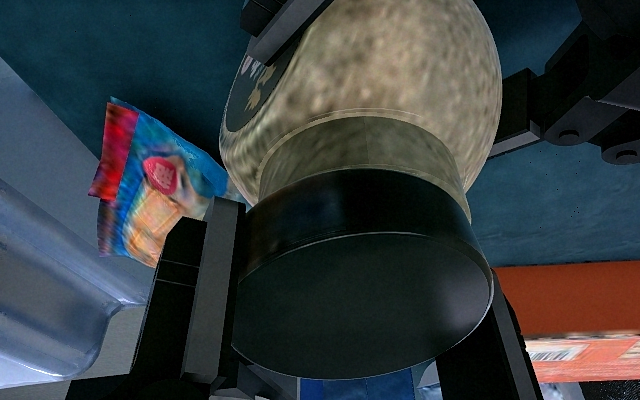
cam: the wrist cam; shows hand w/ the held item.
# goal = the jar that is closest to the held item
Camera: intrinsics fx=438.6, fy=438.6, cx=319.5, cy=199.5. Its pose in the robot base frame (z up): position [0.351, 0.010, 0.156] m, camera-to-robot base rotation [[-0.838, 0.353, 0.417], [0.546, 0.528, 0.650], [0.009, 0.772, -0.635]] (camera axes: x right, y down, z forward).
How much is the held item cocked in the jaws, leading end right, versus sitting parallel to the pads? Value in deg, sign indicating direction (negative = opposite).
0

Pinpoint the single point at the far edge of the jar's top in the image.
(364, 292)

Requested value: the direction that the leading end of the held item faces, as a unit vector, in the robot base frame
[0.13, 0.06, -0.99]

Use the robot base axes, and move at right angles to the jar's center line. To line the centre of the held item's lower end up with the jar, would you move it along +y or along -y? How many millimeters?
1.1 mm +y

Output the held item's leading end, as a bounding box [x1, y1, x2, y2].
[225, 165, 469, 322]

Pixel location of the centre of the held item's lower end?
(348, 259)

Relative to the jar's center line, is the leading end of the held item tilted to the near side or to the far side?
far side

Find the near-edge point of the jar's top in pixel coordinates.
(358, 167)

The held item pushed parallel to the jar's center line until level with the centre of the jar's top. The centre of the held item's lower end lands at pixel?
(347, 244)

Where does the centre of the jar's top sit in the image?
(362, 241)

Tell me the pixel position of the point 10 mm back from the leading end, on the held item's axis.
(353, 292)

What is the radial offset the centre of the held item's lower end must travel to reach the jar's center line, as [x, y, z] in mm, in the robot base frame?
[-3.8, 1.1, 0.0]

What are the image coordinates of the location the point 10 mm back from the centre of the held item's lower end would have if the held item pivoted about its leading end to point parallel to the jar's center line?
(350, 295)

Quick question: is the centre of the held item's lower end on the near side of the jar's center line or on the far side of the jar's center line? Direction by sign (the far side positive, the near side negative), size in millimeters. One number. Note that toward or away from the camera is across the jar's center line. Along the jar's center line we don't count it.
0.7

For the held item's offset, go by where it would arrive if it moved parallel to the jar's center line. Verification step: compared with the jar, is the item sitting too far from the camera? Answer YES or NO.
YES

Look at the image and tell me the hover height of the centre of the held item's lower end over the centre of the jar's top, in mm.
4.5

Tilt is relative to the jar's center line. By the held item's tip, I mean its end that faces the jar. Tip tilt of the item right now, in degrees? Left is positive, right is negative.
+5°

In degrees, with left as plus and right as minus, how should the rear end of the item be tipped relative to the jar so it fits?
+5°
